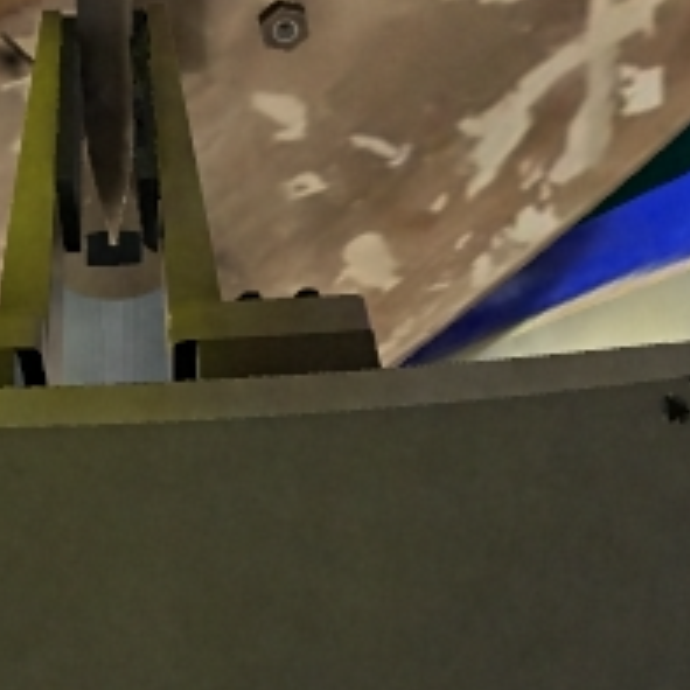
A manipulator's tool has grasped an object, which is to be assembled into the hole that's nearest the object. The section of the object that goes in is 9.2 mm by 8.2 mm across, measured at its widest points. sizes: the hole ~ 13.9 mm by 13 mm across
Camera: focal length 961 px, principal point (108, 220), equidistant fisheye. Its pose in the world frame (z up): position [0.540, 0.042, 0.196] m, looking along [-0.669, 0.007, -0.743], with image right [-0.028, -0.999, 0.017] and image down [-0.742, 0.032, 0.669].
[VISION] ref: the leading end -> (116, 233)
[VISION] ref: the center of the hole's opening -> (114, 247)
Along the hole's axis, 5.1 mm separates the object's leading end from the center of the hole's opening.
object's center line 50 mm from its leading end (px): (107, 61)
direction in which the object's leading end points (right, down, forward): [0.04, 0.71, 0.70]
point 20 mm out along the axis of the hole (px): (112, 184)
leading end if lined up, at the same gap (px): (113, 232)
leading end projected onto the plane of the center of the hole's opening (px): (117, 248)
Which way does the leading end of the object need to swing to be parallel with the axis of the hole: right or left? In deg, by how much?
left, 1 degree
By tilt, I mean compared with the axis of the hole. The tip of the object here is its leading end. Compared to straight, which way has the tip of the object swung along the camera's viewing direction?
Away from the camera
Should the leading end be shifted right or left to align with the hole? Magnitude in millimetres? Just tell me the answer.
left, 0.6 mm
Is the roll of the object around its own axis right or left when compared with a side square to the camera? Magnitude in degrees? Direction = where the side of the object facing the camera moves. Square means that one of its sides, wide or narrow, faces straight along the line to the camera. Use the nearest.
Hard to tell from this view: somewhere between 39 degrees left and 7 degrees left. I'd look again from closer, or from another side.
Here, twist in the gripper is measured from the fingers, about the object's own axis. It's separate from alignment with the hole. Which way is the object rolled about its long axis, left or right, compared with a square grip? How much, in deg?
Can't tell exactly from this view: probably between 15 degrees left and 17 degrees right. A closer look or another angle would help.
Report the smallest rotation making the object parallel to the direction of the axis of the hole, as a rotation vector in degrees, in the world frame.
[0, 3, -1]
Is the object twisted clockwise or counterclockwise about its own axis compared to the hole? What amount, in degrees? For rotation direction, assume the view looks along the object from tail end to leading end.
Unclear from this view: somewhere between 27 degrees clockwise and 5 degrees counterclockwise. I'd look again from closer, or from another side.
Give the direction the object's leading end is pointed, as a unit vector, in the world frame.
[-1.00, -0.02, -0.05]
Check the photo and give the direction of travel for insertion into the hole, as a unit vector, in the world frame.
[-1.00, 0.00, 0.00]
